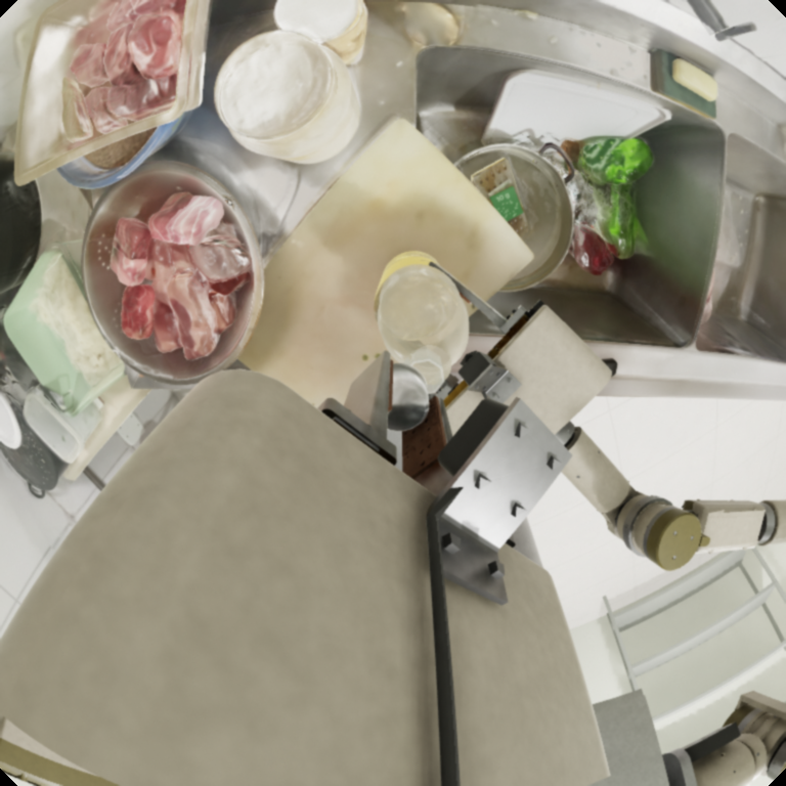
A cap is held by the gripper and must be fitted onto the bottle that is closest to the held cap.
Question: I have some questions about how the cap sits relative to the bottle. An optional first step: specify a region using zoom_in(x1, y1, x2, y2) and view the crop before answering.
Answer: zoom_in(330, 260, 490, 420)
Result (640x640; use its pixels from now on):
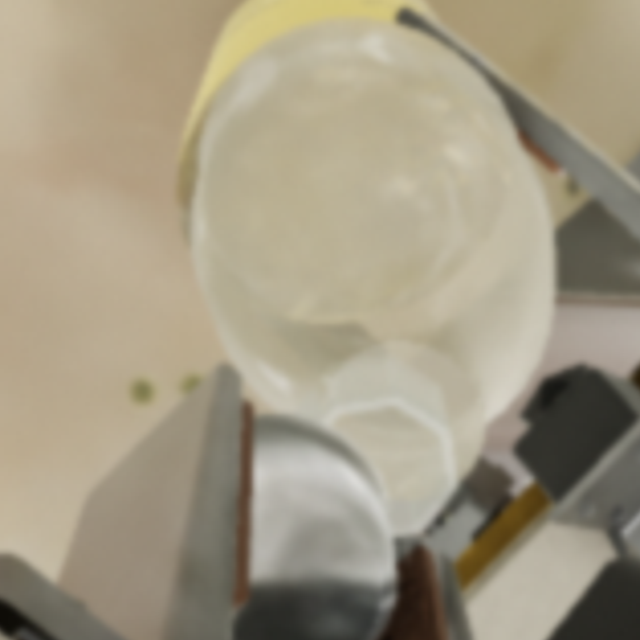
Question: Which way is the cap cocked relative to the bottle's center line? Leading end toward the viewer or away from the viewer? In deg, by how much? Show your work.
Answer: Leading end at (276, 516)
20 mm back along its center line: (275, 595)
If it were straight, that would be at (277, 595)
The difference has a component of 0.6 px toward the viewer
At about 7.04 px/mm, that's 0.6 / 7.04 = 0.1 mm
Its rear end leans asin(0.1 / 20) = 0° that way
So: 0°
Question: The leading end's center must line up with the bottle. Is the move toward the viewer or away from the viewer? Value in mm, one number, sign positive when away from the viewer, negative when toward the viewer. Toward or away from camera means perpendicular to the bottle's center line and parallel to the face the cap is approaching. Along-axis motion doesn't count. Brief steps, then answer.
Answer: Leading end at (276, 516), bottle at (378, 472)
Gap along the axis ≈ 22.0 mm
Pushed straight on, it lands at (276, 443)
Its miss has a component of 37.0 px toward the viewer
Scale that way ≈ 6.11 px/mm
Offset = 37.0 / 6.11 = 6.1 mm
So: 6.1
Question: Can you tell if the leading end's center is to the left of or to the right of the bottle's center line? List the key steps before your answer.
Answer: Leading end at (276, 516), bottle at (378, 472)
Gap along the axis ≈ 22.0 mm
Pushed straight on, it lands at (276, 443)
Its miss has a component of 99.6 px to the left
Scale that way ≈ 6.79 px/mm
Offset = 99.6 / 6.79 = 14.7 mm
So: Left
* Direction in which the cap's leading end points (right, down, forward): [0.02, -0.49, 0.87]
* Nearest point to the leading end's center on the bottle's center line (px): (388, 547)
